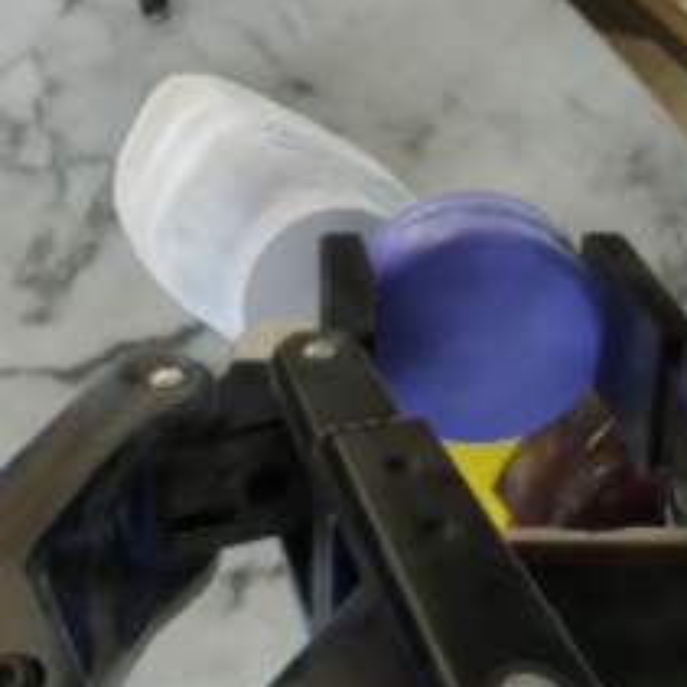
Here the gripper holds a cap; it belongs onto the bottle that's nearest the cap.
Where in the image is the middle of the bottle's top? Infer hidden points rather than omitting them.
(338, 304)
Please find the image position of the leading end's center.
(467, 294)
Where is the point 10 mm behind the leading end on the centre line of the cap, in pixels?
(477, 329)
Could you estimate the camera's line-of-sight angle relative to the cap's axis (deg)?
35
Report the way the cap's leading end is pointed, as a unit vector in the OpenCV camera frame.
[-0.01, -0.38, 0.93]
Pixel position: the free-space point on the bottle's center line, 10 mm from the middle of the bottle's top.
(353, 323)
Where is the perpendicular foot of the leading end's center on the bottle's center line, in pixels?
(359, 332)
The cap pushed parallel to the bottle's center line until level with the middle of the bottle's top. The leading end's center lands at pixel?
(438, 270)
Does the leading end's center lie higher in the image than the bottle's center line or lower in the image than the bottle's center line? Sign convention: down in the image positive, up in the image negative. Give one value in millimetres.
-5.1
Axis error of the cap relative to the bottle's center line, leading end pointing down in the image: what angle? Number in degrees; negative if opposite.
-15
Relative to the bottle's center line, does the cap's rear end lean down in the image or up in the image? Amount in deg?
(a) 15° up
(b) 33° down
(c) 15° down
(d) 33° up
c
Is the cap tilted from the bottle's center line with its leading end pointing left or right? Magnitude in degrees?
11° right
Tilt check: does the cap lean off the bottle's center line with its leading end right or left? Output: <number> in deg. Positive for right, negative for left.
11
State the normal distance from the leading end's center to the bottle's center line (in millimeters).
19.4
